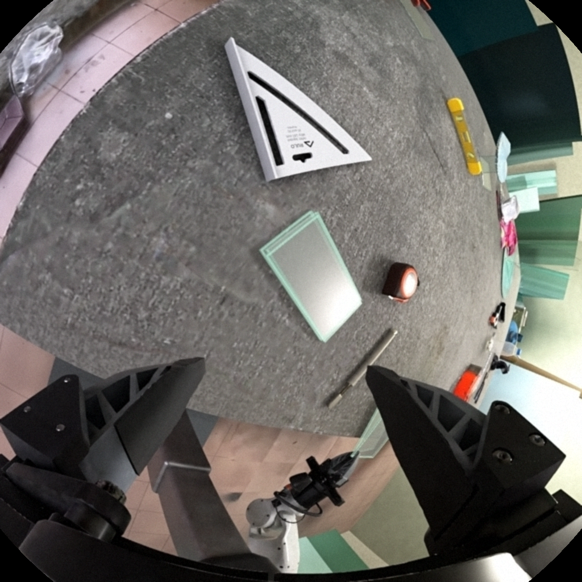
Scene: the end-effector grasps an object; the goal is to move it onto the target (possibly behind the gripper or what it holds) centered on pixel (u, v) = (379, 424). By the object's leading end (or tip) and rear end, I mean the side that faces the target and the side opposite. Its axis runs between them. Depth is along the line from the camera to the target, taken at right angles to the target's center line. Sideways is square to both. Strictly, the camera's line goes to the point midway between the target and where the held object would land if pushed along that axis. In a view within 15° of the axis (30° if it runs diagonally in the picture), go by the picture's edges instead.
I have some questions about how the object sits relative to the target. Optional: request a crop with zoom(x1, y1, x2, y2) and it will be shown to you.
zoom(310, 370, 420, 480)
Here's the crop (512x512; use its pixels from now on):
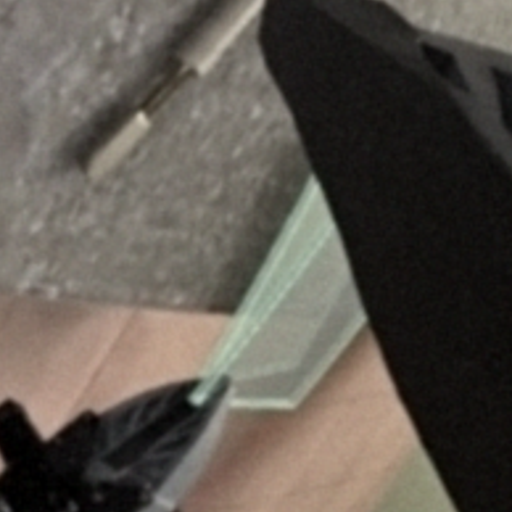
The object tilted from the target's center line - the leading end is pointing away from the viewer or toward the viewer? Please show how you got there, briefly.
If it were straight, the object would be seen about 67° from end-on
It's seen about 63° from end-on
Its rear end leans 67 - 63 = 4° toward the viewer, so its leading end points away from the viewer
=> away
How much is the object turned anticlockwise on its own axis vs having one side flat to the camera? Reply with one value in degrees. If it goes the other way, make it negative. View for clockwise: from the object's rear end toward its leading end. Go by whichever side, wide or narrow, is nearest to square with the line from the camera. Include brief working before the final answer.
Across its leading end, its midline runs from [239, 403] to [425, 157]
Square to the camera, that would run from [213, 396] to [444, 171]
So it's rolled about 19° anticlockwise
=> +19
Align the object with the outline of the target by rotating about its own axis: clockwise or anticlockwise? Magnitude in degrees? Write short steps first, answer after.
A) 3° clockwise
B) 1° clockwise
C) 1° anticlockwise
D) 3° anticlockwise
Across its leading end, its midline runs from [239, 403] to [425, 157]
Matched to the target, that would run from [244, 403] to [421, 156]
So it's rolled about 3° clockwise
=> D
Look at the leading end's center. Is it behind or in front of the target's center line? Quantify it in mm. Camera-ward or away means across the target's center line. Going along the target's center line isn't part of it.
Unclear from this view: probably between 16.0 mm in front and 2.0 mm in front. I'd look again from closer, or from another side.
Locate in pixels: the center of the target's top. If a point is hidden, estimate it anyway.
[322, 254]
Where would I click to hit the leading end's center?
[332, 286]
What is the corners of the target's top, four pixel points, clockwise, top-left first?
[351, 113], [429, 124], [293, 372], [201, 387]
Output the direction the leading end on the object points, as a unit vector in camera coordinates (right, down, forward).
[-0.39, -0.25, 0.89]
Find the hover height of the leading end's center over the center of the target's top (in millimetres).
17.6
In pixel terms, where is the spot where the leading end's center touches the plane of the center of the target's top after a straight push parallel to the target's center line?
[306, 269]
